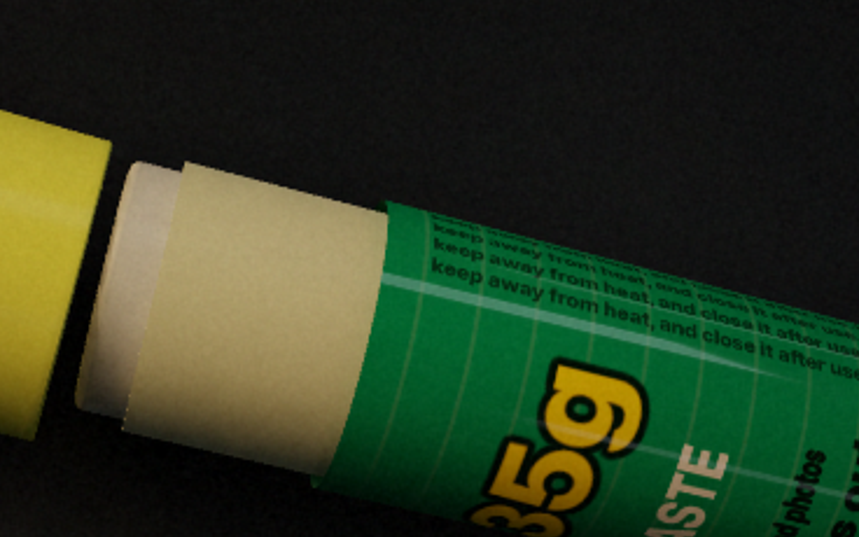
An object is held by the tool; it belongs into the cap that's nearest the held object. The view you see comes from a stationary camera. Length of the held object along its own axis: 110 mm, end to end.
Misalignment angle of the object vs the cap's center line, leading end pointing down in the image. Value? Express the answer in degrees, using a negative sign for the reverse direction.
2
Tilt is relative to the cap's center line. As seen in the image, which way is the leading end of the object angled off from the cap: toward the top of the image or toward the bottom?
bottom
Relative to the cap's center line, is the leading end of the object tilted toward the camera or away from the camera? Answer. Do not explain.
Away
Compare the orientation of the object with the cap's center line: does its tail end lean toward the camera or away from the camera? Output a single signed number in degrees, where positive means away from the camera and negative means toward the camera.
-3
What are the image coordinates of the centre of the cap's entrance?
(73, 292)
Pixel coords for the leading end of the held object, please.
(102, 284)
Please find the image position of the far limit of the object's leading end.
(105, 285)
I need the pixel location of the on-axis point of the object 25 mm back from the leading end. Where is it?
(350, 344)
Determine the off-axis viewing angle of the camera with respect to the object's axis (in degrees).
88
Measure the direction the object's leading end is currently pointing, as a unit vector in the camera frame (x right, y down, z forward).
[-0.96, -0.23, -0.19]
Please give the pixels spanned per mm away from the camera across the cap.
0.1
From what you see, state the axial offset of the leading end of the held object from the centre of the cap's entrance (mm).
2.5
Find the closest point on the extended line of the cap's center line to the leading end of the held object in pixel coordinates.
(98, 298)
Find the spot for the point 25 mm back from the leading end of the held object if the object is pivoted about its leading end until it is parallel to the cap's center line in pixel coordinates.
(347, 350)
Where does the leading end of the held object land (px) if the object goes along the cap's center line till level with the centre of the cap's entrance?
(77, 277)
